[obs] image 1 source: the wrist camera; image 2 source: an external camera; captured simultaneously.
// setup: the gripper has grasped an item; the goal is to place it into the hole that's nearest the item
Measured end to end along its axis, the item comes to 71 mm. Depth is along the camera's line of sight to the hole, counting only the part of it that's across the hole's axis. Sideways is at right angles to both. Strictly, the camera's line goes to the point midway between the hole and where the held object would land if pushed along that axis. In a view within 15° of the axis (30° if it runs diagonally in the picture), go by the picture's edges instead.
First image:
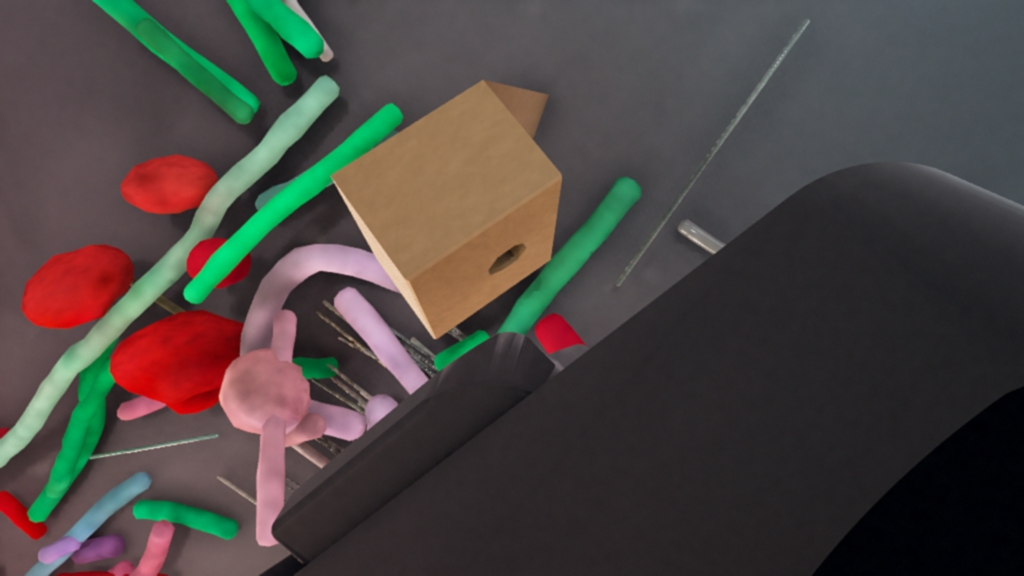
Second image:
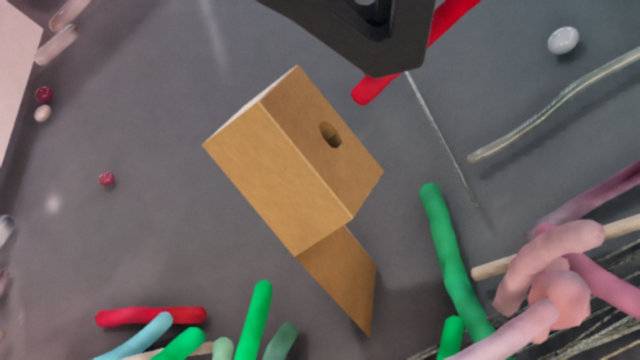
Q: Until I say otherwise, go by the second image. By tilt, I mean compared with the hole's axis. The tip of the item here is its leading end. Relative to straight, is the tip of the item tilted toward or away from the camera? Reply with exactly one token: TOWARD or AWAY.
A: AWAY
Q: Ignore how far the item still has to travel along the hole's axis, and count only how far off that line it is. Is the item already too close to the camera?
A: Yes
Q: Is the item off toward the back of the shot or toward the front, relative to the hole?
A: Toward the front
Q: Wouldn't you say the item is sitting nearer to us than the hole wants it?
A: Yes
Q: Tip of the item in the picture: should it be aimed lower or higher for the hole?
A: higher
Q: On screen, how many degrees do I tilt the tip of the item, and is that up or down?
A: 5.0°, up
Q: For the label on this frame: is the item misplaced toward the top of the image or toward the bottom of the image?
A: Top
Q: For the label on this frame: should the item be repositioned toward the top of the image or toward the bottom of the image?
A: Bottom
